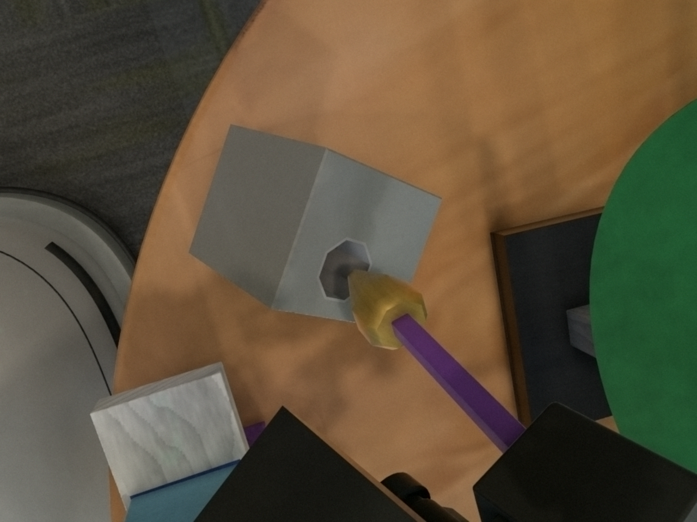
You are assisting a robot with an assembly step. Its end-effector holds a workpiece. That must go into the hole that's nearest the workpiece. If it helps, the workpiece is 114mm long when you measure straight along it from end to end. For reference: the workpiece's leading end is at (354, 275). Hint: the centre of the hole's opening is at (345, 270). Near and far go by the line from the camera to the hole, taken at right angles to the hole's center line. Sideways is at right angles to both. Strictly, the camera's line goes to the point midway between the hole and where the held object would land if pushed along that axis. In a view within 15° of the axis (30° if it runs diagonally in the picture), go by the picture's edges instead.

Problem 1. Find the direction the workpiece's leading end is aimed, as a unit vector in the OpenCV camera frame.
[-0.41, -0.41, 0.81]

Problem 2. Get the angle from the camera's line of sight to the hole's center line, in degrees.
43

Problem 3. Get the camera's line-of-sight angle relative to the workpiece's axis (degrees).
37

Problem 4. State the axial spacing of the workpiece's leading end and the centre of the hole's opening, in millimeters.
3

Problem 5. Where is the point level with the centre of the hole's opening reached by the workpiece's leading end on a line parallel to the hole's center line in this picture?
(346, 271)

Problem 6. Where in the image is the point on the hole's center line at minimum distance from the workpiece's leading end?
(352, 274)

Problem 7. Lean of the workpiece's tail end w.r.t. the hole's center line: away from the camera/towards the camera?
Towards

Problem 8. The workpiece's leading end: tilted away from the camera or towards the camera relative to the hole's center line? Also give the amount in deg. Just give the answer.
9° away

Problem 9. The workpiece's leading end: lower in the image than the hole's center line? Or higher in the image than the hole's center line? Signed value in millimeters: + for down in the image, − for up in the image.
0

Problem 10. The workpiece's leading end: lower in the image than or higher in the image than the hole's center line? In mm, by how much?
0 mm

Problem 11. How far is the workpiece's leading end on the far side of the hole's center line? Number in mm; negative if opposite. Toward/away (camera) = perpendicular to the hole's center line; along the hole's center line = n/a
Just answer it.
1

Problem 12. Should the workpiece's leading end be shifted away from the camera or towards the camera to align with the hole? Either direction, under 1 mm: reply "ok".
ok

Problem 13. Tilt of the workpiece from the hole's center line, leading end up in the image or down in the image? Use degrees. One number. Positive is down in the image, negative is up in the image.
-12

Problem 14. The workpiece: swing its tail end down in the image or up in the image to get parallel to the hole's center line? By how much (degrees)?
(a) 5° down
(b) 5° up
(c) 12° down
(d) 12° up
d
